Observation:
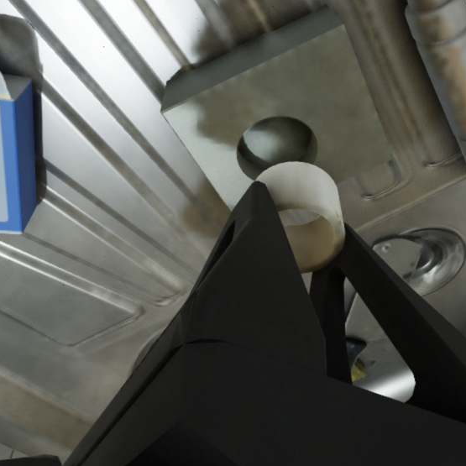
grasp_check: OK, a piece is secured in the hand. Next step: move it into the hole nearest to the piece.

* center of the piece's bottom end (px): [293, 197]
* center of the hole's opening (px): [277, 152]
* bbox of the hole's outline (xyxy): [236, 116, 317, 185]
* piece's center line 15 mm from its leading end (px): [295, 228]
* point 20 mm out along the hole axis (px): [284, 183]
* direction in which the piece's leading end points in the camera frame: [-0.03, -0.54, 0.84]
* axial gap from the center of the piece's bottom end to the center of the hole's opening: 27.8 mm
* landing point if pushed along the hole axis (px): [282, 152]
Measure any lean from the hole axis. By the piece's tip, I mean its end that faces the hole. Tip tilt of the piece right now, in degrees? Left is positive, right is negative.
-7°
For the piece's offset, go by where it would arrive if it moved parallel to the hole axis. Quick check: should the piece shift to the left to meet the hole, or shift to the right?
It should shift to the left.
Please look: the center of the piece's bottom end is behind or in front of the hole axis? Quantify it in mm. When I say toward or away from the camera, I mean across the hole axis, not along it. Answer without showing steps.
0.5 mm behind
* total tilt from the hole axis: 7°
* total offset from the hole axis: 1.8 mm
